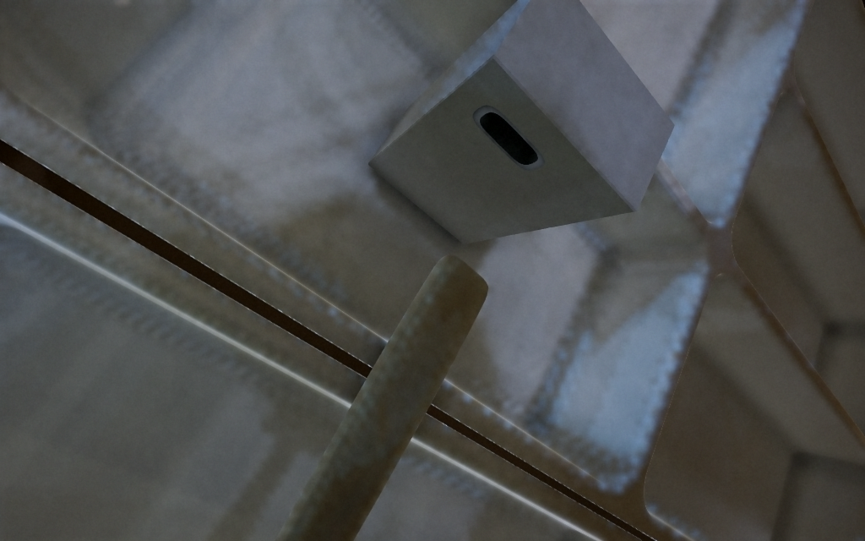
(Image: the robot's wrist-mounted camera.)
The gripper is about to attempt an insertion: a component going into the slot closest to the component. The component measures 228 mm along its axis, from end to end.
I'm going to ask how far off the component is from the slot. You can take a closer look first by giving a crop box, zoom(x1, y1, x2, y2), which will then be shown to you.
zoom(260, 0, 710, 450)
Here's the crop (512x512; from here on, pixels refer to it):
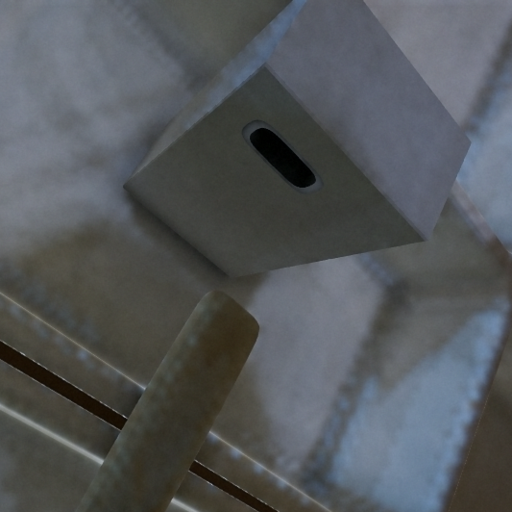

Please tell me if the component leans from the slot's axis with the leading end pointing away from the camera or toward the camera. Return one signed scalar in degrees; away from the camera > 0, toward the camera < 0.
5

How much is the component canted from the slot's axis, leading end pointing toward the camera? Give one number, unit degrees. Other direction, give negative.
-5

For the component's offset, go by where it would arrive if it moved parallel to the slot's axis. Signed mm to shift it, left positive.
7 mm

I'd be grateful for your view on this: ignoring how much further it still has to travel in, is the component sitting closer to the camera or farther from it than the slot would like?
farther

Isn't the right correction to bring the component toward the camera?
Yes
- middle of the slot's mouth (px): (282, 159)
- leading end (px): (237, 305)
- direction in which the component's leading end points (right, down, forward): [0.48, -0.79, 0.38]
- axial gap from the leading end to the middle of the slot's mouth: 31 mm
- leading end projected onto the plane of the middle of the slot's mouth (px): (302, 190)
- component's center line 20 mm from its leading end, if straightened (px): (189, 390)
